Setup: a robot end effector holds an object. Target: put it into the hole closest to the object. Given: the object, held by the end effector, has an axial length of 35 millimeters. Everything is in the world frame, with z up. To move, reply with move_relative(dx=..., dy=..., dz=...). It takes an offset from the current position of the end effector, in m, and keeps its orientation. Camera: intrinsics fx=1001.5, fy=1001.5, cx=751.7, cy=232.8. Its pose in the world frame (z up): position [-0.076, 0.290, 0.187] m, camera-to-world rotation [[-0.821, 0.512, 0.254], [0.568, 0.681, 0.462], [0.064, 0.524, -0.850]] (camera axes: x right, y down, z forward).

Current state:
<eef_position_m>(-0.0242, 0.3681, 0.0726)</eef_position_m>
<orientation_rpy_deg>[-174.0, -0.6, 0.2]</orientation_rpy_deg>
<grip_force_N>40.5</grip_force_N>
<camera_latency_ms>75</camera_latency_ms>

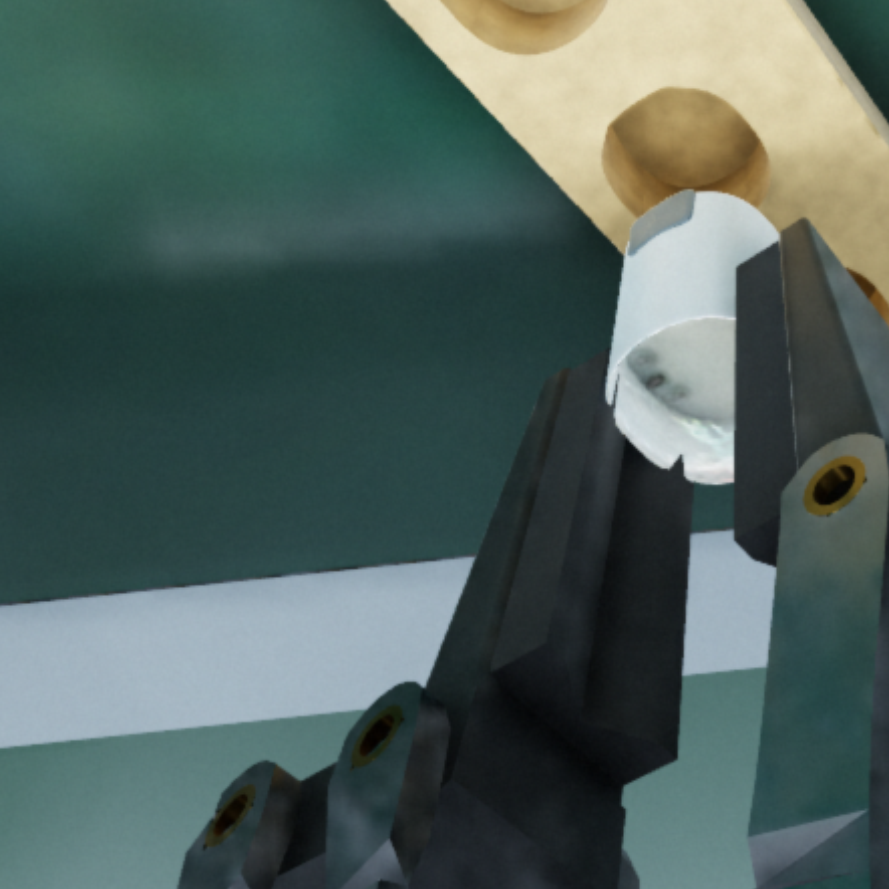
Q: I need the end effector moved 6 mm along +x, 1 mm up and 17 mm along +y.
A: move_relative(dx=0.0060, dy=0.0170, dz=0.0010)
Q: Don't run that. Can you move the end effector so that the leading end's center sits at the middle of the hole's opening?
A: move_relative(dx=-0.0010, dy=-0.0078, dz=-0.0220)
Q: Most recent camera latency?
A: 75 ms
